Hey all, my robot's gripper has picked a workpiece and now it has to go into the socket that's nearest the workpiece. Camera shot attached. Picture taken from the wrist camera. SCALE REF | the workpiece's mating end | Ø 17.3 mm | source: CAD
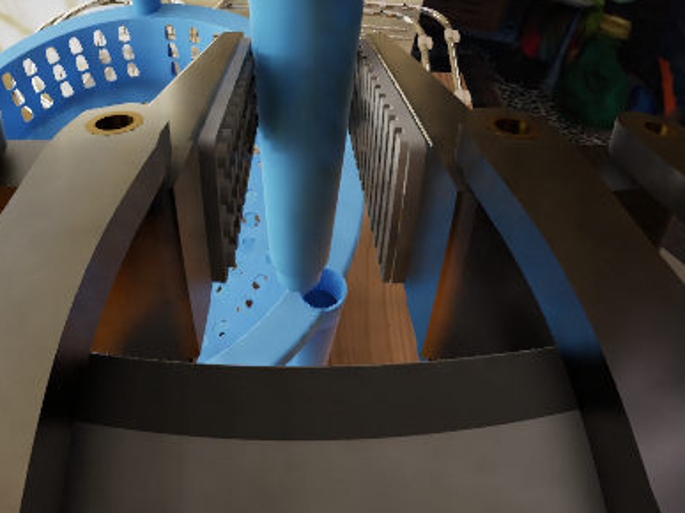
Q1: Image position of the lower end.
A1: (299, 272)
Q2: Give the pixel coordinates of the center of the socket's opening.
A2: (321, 288)
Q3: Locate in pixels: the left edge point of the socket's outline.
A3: (299, 286)
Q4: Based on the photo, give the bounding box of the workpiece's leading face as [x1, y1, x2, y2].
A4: [277, 253, 321, 293]
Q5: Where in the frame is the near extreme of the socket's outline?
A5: (320, 308)
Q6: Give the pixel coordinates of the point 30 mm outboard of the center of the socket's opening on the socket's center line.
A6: (325, 260)
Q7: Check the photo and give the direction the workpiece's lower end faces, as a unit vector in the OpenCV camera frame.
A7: [-0.02, 0.64, 0.77]
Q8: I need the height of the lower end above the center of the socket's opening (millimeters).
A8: 29
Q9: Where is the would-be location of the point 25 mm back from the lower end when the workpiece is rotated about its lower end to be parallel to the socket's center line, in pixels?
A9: (299, 244)
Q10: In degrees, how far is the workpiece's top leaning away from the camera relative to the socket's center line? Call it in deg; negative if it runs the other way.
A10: 0
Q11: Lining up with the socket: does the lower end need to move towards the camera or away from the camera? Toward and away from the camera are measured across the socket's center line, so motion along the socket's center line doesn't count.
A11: away
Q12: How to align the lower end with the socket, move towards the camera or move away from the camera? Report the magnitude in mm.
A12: 6 mm away
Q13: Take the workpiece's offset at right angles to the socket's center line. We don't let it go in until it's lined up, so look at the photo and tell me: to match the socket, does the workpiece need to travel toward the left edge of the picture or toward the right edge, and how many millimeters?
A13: Toward the right edge, 10 mm
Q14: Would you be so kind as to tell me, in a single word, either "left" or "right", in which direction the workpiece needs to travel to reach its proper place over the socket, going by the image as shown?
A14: right
